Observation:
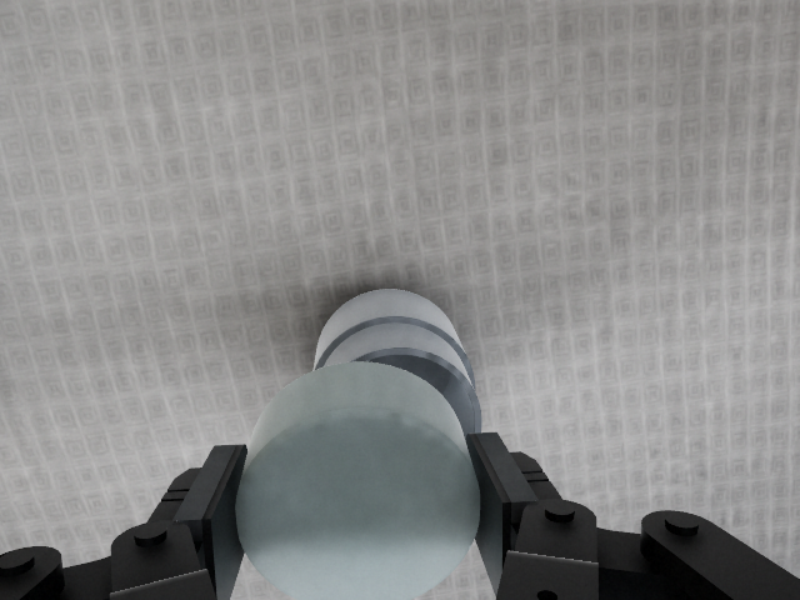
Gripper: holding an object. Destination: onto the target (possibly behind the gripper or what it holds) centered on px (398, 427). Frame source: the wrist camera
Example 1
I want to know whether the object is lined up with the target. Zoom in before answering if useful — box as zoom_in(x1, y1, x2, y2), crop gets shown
zoom_in(110, 120, 590, 600)
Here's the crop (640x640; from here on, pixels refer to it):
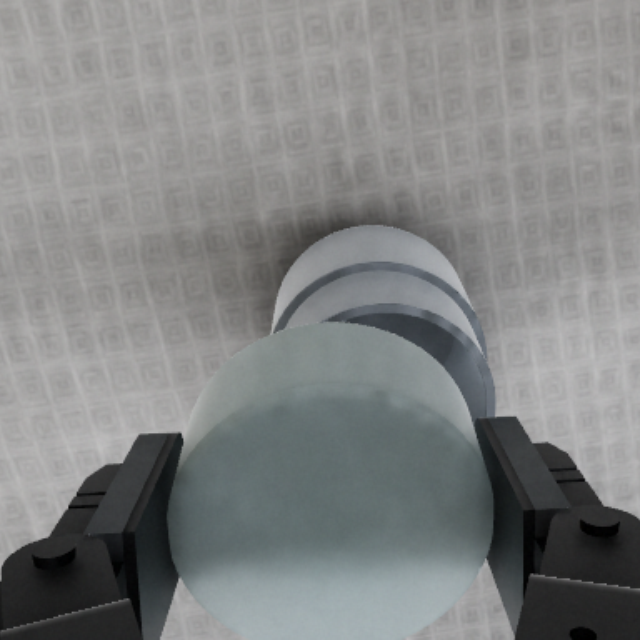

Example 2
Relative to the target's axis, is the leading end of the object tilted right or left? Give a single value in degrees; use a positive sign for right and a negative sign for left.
0

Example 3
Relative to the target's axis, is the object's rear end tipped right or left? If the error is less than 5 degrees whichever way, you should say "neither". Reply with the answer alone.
neither

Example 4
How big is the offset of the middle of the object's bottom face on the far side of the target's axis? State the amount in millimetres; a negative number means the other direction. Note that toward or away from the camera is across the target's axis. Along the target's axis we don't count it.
-1

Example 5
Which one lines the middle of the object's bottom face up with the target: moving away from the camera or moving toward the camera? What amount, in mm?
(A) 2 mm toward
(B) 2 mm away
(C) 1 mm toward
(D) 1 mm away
D
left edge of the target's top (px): [269, 419]
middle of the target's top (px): [384, 410]
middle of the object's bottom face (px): [331, 450]
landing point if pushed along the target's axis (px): [330, 410]
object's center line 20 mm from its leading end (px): [333, 523]
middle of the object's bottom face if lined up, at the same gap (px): [389, 449]

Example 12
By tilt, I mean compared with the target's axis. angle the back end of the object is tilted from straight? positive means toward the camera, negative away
-5°

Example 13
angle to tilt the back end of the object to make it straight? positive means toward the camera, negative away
+5°
